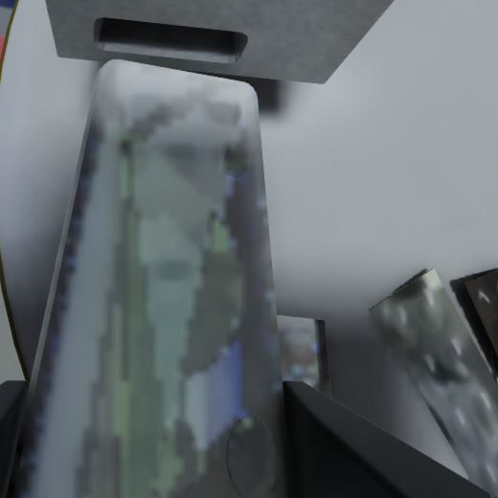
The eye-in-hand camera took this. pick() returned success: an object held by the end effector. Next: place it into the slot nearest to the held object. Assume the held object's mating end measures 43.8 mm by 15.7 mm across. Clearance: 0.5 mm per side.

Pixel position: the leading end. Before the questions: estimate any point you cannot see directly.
[177, 80]
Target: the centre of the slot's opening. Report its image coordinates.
[170, 41]
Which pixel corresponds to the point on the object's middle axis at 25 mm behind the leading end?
[171, 170]
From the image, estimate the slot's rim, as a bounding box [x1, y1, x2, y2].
[91, 15, 251, 64]
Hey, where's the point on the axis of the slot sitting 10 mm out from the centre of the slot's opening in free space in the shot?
[167, 70]
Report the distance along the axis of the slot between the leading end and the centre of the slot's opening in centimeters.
1.2 cm
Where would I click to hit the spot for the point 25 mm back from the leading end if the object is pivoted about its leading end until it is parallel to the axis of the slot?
[171, 171]
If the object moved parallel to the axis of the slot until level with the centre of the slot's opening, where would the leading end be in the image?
[179, 45]
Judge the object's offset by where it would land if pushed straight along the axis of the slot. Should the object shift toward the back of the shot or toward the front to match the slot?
Toward the front
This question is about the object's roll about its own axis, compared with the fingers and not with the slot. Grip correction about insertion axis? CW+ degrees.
-8°
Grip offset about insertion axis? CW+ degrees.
+8°
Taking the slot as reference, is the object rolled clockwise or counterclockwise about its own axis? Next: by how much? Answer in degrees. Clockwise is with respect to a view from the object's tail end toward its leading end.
8° clockwise
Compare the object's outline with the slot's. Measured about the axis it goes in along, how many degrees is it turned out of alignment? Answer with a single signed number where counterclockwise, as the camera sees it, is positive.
-8 degrees
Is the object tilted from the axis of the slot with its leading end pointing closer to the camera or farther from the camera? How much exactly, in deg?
1° farther
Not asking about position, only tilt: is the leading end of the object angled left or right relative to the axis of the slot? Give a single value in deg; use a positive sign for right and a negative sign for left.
0
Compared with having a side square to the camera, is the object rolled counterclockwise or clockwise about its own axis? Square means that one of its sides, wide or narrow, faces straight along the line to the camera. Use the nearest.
Clockwise
